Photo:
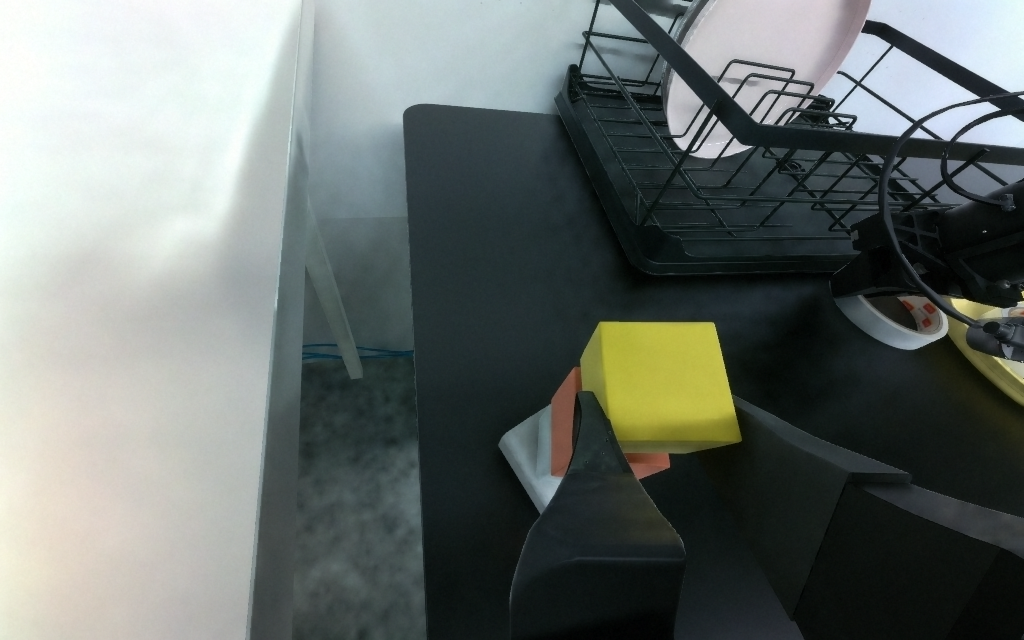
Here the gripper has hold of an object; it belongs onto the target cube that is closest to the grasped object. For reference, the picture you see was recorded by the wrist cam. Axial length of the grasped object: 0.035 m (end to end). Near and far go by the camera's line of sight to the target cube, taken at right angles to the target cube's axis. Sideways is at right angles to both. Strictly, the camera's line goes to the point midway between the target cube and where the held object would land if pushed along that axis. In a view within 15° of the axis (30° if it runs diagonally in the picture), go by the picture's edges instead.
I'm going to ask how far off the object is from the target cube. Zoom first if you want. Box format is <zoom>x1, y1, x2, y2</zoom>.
<zoom>530, 320, 730, 520</zoom>
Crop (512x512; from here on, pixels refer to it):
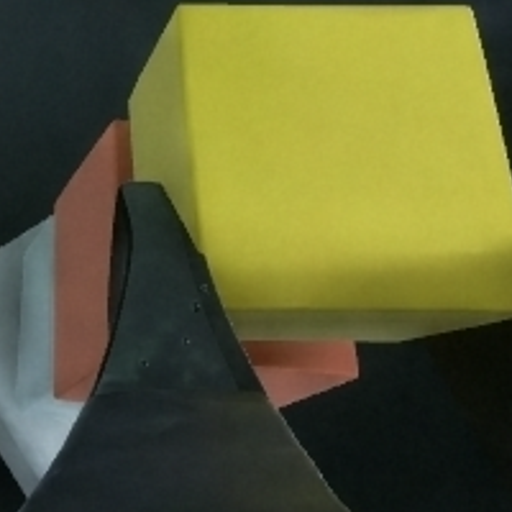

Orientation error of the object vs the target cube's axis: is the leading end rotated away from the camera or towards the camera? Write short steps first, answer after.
If it were straight, the object would be seen about 34° from end-on
It's seen about 20° from end-on
Its tail end leans 34 - 20 = 14° towards the camera, so its leading end points away from the camera
Answer: away

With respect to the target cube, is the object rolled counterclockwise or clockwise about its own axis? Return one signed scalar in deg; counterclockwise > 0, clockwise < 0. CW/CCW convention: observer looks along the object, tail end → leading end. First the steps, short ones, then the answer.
Across its leading end, its midline runs from x=241, y=99 to x=272, y=341
Matched to the target cube, that would run from x=249, y=99 to x=264, y=340
So it's rolled about 4° counterclockwise
Answer: 4

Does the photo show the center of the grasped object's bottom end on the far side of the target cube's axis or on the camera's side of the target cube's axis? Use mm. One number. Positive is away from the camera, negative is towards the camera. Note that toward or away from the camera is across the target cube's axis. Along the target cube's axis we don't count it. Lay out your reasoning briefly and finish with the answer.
Leading end at x=256, y=213, target cube at x=231, y=239
Gap along the axis ≈ 6.3 mm
Pushed straight on, it lands at x=237, y=228
Its miss has a component of 11.8 px away from the camera
Scale that way ≈ 5.73 px/mm
Offset = 11.8 / 5.73 = 2.1 mm
Answer: 2.1

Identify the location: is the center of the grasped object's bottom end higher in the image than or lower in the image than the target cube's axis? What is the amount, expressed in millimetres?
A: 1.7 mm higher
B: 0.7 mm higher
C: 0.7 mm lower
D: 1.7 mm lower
B

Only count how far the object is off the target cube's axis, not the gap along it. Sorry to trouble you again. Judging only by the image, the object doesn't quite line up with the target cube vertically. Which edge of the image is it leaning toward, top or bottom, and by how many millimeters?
Top, 0.7 mm

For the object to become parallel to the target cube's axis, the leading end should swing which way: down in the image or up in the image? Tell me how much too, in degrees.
1 degree down

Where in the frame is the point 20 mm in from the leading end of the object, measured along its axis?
x=302, y=178

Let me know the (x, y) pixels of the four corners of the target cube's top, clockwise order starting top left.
x=112, y=116, x=323, y=145, x=365, y=379, x=121, y=351

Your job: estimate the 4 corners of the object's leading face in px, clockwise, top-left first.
x=127, y=98, x=357, y=99, x=401, y=342, x=144, y=340

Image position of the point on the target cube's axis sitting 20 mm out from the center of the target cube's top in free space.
x=296, y=187

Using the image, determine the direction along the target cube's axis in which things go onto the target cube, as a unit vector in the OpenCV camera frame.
[-0.17, 0.55, 0.82]

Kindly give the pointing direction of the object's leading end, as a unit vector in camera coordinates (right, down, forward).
[0.02, 0.42, 0.91]

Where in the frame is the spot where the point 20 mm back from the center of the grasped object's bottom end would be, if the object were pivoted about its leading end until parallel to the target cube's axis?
x=327, y=155
